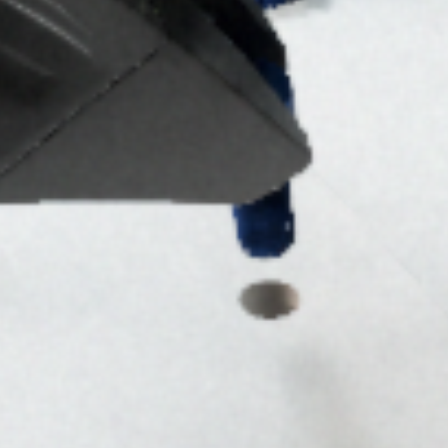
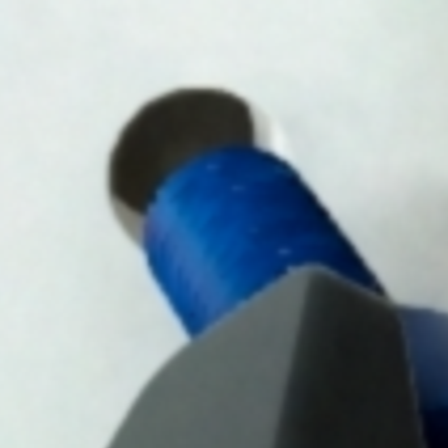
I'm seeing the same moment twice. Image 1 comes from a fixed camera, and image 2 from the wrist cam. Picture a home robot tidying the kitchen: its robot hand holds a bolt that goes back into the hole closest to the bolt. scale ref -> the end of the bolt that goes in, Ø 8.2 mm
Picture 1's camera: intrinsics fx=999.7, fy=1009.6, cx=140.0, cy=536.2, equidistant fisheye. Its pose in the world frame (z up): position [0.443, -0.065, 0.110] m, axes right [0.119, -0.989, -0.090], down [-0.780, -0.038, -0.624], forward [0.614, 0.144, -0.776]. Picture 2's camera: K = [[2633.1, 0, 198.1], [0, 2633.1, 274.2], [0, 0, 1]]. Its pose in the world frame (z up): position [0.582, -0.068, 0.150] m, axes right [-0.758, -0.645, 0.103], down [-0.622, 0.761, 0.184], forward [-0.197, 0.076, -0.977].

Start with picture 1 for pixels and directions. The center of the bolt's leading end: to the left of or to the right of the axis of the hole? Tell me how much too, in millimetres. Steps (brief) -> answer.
Leading end at (267, 236), hole at (270, 298)
Gap along the axis ≈ 11.0 mm
Pushed straight in, it lands at (267, 299)
Its miss has a component of 2.5 px to the left
Scale that way ≈ 6.87 px/mm
Offset = 2.5 / 6.87 = 0.4 mm
So: 0.4 mm left
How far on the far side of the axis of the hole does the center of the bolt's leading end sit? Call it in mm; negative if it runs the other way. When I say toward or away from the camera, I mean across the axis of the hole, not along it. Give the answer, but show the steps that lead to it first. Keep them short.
Leading end at (267, 236), hole at (270, 298)
Gap along the axis ≈ 11.0 mm
Pushed straight in, it lands at (267, 299)
Its miss has a component of 0.9 px nearer to the camera
Scale that way ≈ 4.24 px/mm
Offset = 0.9 / 4.24 = 0.2 mm
So: -0.2
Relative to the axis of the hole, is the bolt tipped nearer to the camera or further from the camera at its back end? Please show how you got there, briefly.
If it were straight, the bolt would be seen about 56° from end-on
It's seen about 38° from end-on
Its back end leans 56 - 38 = 18° nearer to the camera, so its leading end points further from the camera
So: Nearer
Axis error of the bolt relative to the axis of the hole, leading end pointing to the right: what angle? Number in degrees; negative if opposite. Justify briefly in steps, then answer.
Leading end at (267, 236)
10 mm back along its center line: (258, 190)
If it were straight, that would be at (266, 174)
The difference has a component of 7.9 px to the left
At about 7.63 px/mm, that's 7.9 / 7.63 = 1.0 mm
Its back end leans asin(1.0 / 10) = 6° that way, so its leading end points to the right
So: 6
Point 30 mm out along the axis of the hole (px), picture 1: (268, 114)
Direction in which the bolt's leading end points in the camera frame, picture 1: [0.22, 0.35, 0.91]
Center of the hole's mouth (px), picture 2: (200, 177)
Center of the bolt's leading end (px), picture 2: (223, 222)
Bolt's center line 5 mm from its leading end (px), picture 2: (255, 269)
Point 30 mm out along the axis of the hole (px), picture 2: (280, 292)
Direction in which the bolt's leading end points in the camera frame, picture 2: [-0.27, -0.44, 0.86]
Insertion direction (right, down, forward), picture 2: [-0.10, -0.18, 0.98]
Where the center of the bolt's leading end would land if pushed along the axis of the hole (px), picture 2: (199, 186)
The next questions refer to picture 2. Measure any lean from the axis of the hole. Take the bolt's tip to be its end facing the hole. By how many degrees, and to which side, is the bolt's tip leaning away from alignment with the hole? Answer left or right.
10 degrees, left
